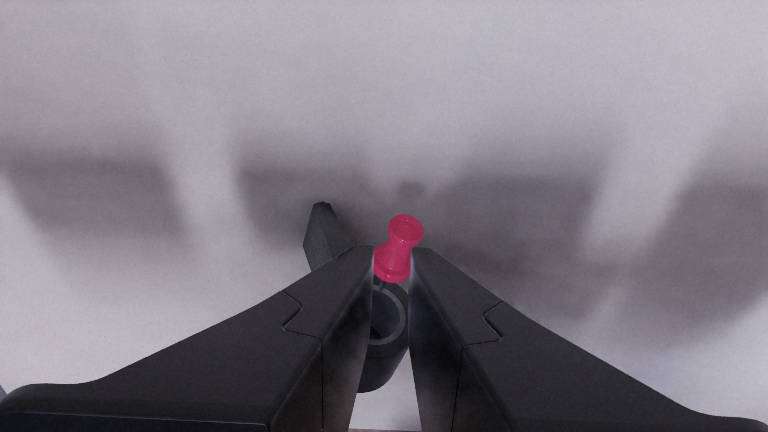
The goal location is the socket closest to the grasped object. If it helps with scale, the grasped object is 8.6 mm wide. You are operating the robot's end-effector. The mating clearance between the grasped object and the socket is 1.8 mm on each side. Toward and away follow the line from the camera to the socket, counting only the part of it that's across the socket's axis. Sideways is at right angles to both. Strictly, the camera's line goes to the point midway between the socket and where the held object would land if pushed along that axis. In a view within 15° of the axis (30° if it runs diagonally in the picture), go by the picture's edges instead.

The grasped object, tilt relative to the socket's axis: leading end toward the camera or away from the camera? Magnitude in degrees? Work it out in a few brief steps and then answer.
Leading end at (378,293)
20 mm back along its center line: (402,237)
If it were straight, that would be at (403,238)
The difference has a component of 0.4 px away from the camera
At about 3.97 px/mm, that's 0.4 / 3.97 = 0.1 mm
Its back end leans asin(0.1 / 20) = 0° that way
=> 0 deg

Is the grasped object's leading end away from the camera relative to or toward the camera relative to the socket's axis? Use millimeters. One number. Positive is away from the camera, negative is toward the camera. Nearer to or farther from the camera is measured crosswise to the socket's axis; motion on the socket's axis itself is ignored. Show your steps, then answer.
Leading end at (378,293), socket at (372,313)
Gap along the axis ≈ 1.1 mm
Pushed straight in, it lands at (377,296)
Its miss has a component of 17.6 px away from the camera
Scale that way ≈ 3.91 px/mm
Offset = 17.6 / 3.91 = 4.5 mm
=> +4.5
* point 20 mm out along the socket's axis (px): (396,259)
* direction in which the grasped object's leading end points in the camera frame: [-0.24, 0.63, 0.74]
